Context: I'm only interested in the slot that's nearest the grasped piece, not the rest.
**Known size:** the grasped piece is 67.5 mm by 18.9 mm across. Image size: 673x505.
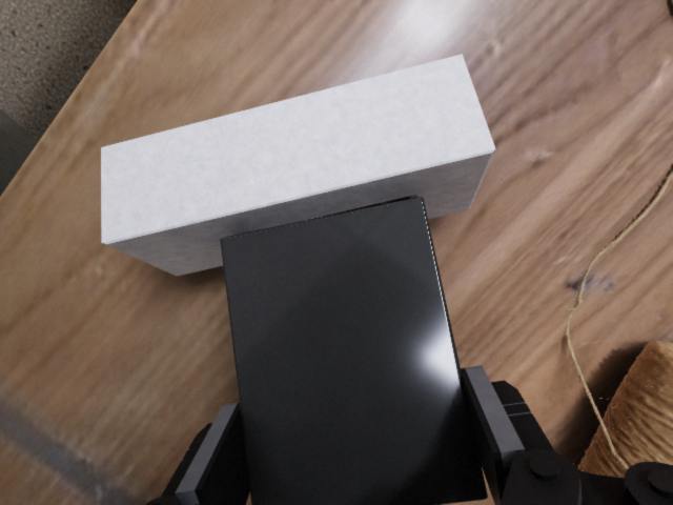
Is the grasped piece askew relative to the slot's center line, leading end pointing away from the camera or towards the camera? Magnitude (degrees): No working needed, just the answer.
towards, 8°
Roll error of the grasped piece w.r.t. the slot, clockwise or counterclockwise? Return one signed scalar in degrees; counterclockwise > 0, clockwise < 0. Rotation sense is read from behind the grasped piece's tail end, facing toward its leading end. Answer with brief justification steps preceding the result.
Across its leading end, its midline runs from (230, 240) to (421, 201)
Matched to the slot, that would run from (229, 239) to (420, 202)
So it's rolled about 2° counterclockwise
=> 2
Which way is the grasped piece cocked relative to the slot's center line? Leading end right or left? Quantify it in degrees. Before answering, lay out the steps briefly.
Leading end at (323, 221)
50 mm back along its center line: (347, 370)
If it were straight, that would be at (351, 370)
The difference has a component of 3.5 px left
At about 3.19 px/mm, that's 3.5 / 3.19 = 1.1 mm
Its tail end leans asin(1.1 / 50) = 1° that way, so its leading end points right
=> right, 1°
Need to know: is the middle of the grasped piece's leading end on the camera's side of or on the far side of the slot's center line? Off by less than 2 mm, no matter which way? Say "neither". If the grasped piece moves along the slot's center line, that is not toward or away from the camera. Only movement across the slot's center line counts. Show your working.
Leading end at (323, 221), slot at (324, 227)
Gap along the axis ≈ 3.9 mm
Pushed straight in, it lands at (321, 211)
Its miss has a component of 16.9 px towards the camera
Scale that way ≈ 1.06 px/mm
Offset = 16.9 / 1.06 = 15.9 mm
=> camera's side
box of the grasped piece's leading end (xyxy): [218, 193, 422, 245]
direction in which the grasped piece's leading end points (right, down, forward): [-0.17, -0.97, 0.18]
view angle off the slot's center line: 68°
